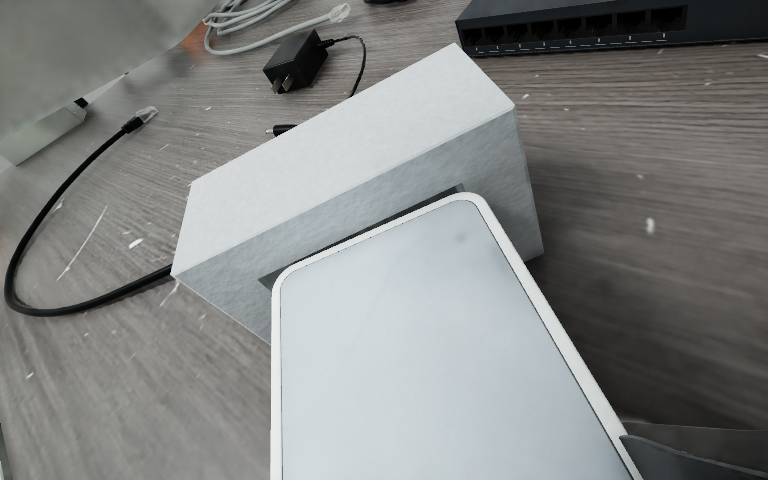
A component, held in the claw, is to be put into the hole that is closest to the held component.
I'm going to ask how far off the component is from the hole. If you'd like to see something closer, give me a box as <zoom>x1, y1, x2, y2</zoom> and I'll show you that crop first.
<zoom>170, 60, 590, 480</zoom>
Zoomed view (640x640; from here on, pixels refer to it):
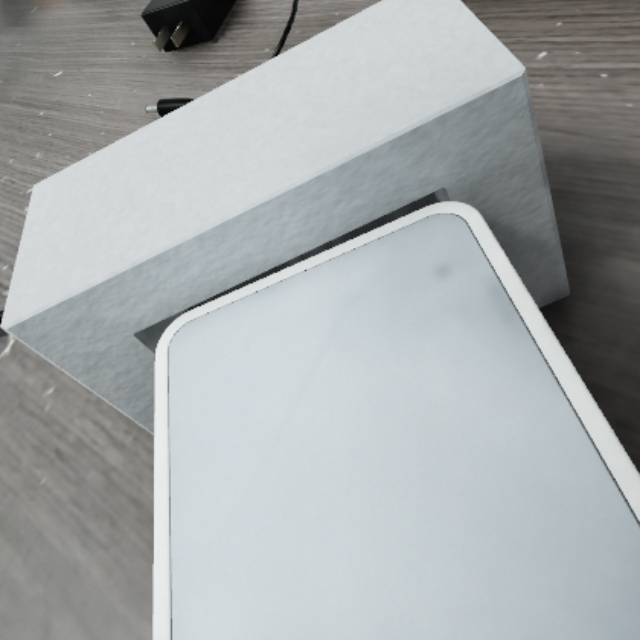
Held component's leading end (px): (323, 290)
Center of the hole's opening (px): (306, 297)
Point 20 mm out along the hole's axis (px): (325, 371)
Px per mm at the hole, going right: 4.6
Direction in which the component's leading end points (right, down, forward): [-0.19, -0.68, 0.71]

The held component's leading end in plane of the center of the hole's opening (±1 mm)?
Yes
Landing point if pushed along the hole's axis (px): (323, 287)

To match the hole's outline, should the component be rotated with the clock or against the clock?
against

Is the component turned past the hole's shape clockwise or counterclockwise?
clockwise

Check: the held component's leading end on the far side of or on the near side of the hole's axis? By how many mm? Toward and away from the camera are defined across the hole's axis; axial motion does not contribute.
1.7 mm to the near side

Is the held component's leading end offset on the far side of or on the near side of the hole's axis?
Near side

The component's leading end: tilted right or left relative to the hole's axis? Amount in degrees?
0 degrees
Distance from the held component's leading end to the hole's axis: 4.3 mm
